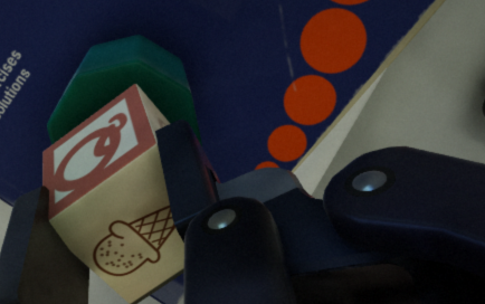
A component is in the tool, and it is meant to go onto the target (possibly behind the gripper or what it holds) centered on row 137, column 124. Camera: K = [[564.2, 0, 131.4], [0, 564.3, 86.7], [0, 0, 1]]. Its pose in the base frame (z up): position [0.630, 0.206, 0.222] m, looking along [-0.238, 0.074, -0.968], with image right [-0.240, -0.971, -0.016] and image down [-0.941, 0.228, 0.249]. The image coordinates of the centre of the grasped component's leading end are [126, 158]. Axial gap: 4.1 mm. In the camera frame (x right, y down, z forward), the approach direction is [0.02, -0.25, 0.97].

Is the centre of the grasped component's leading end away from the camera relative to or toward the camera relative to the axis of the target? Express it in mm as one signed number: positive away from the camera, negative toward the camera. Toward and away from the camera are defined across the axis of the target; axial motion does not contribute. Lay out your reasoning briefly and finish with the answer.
Leading end at [126, 158], target at [124, 137]
Gap along the axis ≈ 4.1 mm
Pushed straight on, it lands at [126, 152]
Its miss has a component of 14.9 px away from the camera
Scale that way ≈ 3.65 px/mm
Offset = 14.9 / 3.65 = 4.1 mm
=> 4.1
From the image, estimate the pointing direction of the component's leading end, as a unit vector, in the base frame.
[0.21, 0.10, -0.97]
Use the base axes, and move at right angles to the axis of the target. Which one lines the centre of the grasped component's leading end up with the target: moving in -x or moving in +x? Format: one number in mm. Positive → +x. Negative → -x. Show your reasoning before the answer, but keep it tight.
Move right ≈ -0.9 mm, along [-0.31, -0.95, 0.00]
Move away from the camera ≈ -4.1 mm, along [-0.95, 0.31, 0.00]
x: -0.9 × -0.31 + -4.1 × -0.95 = 4.2 mm
=> 4.2
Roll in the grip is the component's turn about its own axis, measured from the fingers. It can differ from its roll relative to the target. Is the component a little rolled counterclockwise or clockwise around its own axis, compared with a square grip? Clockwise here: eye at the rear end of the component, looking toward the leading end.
counterclockwise
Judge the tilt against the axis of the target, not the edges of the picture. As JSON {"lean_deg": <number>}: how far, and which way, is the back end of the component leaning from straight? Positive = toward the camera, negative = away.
{"lean_deg": -10}
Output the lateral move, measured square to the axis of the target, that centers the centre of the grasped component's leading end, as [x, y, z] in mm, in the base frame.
[4.2, -0.4, 0.0]
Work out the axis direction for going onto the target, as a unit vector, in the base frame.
[0.00, 0.00, -1.00]
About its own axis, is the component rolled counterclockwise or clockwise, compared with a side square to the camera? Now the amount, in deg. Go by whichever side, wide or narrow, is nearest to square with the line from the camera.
counterclockwise, 25°
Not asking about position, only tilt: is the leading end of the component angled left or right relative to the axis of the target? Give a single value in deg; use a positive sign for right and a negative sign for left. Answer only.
-10
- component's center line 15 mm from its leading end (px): [134, 193]
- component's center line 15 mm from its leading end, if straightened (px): [124, 183]
